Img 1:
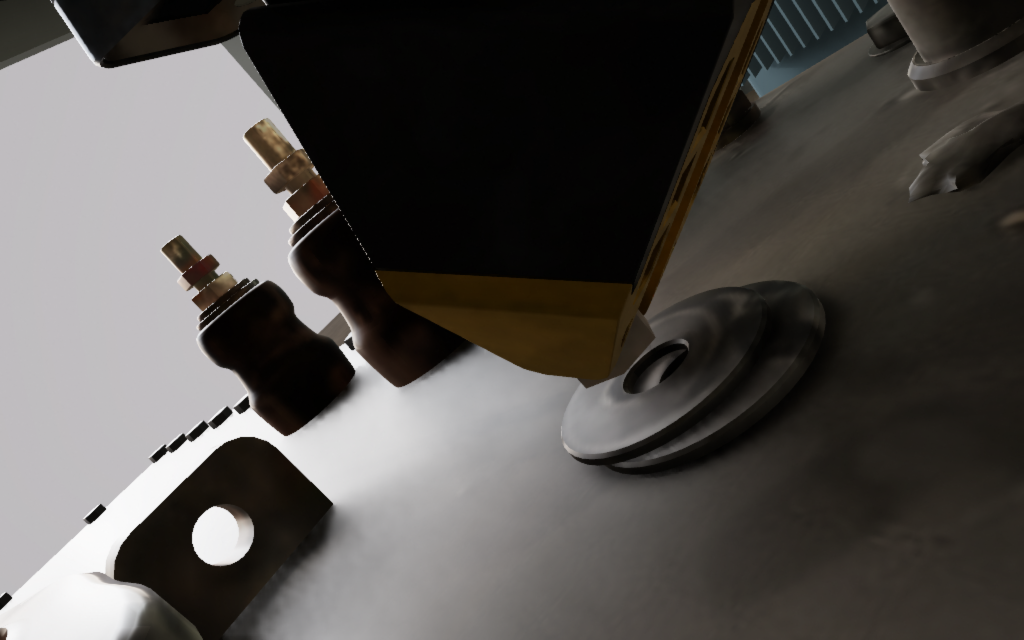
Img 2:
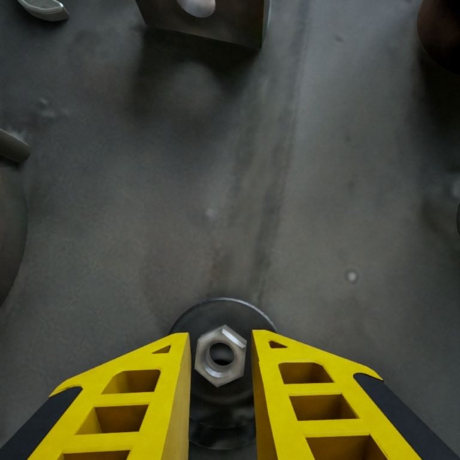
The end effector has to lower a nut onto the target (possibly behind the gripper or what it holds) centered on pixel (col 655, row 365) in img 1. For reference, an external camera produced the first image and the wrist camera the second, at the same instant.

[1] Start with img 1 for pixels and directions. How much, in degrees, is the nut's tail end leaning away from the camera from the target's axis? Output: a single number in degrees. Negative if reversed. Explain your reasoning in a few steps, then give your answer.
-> If it were straight, the nut would be seen about 69° from end-on
It's seen about 67° from end-on
Its tail end leans 69 - 67 = 2° towards the camera, so its leading end points away from the camera
=> -2

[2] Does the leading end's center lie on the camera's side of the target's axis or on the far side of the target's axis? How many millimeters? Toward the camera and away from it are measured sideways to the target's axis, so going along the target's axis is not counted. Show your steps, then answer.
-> Img 1: leading end at [617, 353], target at [655, 365]
Img 2: leading end at [222, 351], target at [223, 361]
Let g be the gap along the axis, d the offset away from img 1's camera, and s the offset to the right in img 1
s ≈ -3.9 mm
In img 1 it looks 5.9 mm out along the axis: 0.92 g + 0.4 d + 0.01 s = 5.9
In img 2 it looks -2.9 mm out along the axis: 0.3 g - 0.72 d + 0.63 s = -2.9
Solving: g = 5.2 mm, d = 2.8 mm
=> 2.8 mm to the far side

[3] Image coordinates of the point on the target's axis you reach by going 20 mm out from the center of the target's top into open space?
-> [587, 281]

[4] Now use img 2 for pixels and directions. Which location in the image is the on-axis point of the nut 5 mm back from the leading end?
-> [220, 355]

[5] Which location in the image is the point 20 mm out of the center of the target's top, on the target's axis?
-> [216, 384]

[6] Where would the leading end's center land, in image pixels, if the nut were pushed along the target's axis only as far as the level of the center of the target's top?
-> [224, 347]

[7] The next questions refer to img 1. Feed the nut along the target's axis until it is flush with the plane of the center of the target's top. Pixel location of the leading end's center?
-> [634, 374]
